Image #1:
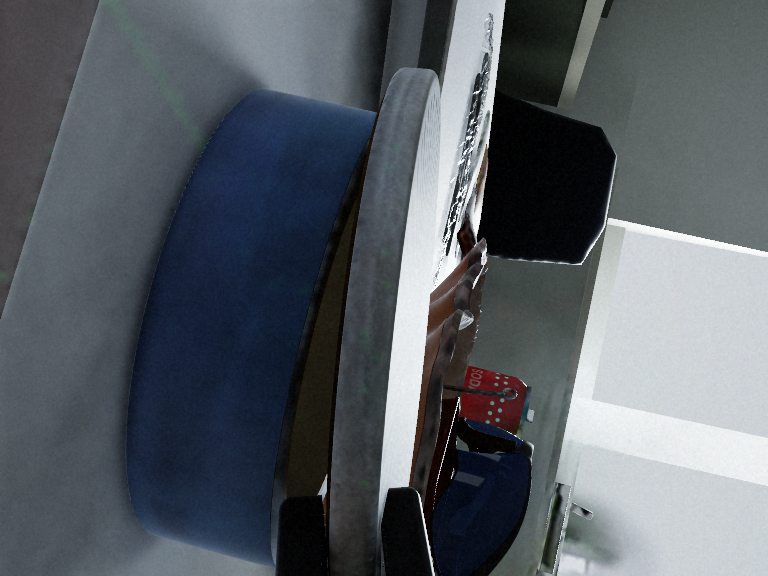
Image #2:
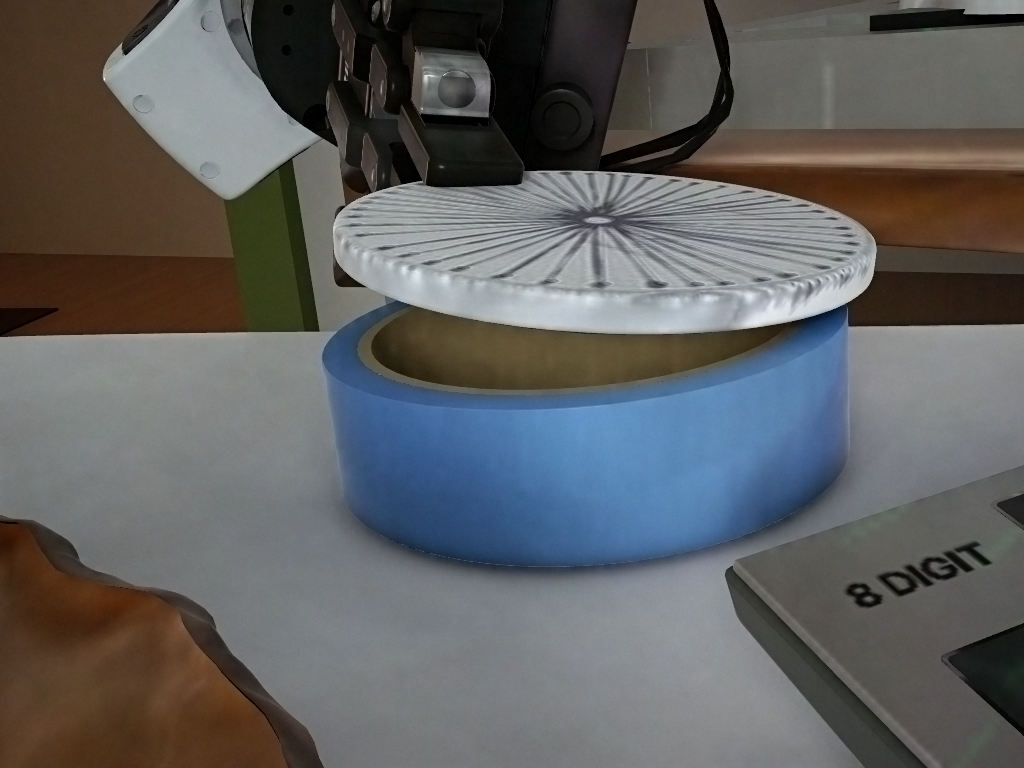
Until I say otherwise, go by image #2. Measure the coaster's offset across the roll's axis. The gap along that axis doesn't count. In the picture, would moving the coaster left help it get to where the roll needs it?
Yes
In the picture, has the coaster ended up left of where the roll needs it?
No
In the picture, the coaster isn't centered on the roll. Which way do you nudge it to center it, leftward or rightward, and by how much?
Leftward, 5 mm
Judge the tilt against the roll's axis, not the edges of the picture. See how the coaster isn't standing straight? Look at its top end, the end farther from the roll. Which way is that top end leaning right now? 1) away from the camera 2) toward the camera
2
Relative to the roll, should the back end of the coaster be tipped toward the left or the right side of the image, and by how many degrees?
Toward the left side, 7 degrees
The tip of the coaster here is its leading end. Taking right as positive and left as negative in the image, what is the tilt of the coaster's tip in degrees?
-7°
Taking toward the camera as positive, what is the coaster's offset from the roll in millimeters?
-16 mm
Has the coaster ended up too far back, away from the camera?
Yes
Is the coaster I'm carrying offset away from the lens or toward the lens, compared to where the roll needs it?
It's offset away from the lens.
